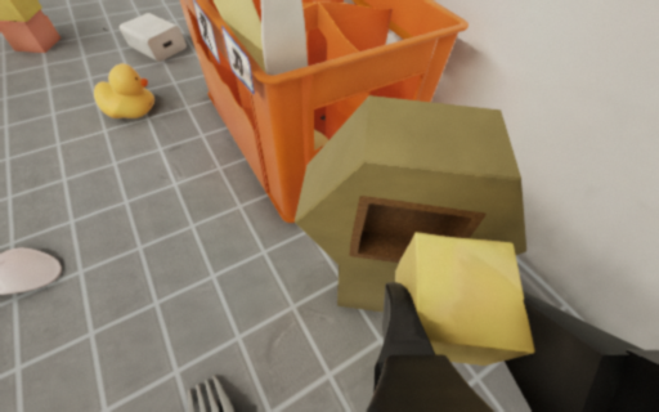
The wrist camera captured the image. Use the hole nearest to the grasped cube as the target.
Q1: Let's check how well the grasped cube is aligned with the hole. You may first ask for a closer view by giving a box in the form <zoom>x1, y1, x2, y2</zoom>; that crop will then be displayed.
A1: <zoom>300, 60, 630, 390</zoom>
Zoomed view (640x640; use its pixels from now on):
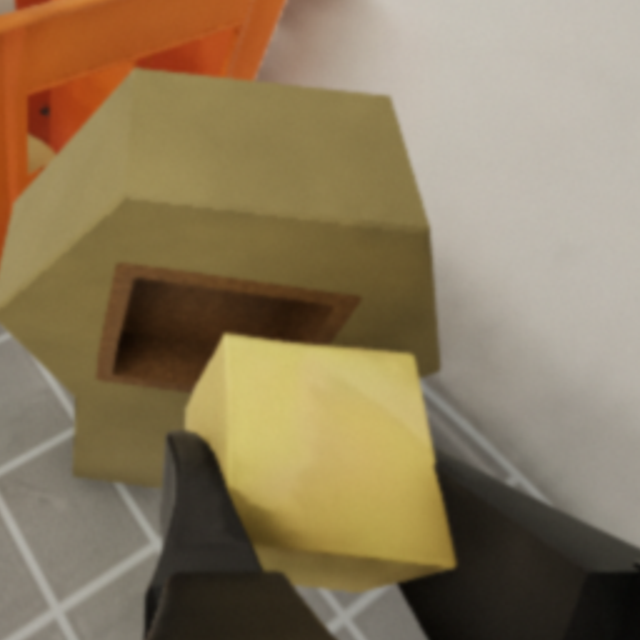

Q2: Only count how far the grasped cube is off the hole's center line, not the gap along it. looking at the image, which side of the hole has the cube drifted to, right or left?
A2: right

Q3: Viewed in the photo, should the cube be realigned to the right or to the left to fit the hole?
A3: Left

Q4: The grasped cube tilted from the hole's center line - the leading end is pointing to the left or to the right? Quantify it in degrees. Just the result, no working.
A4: 0°

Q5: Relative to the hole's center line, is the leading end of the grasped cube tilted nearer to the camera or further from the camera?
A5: nearer

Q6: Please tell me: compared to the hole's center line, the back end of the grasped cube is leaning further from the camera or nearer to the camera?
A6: further

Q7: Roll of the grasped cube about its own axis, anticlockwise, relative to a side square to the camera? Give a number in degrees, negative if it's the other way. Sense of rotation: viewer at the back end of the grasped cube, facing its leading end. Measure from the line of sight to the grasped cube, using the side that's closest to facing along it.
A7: -22
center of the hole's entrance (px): x=211, y=343
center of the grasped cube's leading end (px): x=286, y=381
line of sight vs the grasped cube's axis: 66°
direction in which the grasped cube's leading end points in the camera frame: [0.10, -0.84, 0.53]

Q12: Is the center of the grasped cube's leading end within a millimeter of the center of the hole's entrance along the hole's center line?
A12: no
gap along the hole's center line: 9.8 mm
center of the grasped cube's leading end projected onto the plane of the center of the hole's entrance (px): x=282, y=339
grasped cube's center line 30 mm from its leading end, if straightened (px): x=302, y=538
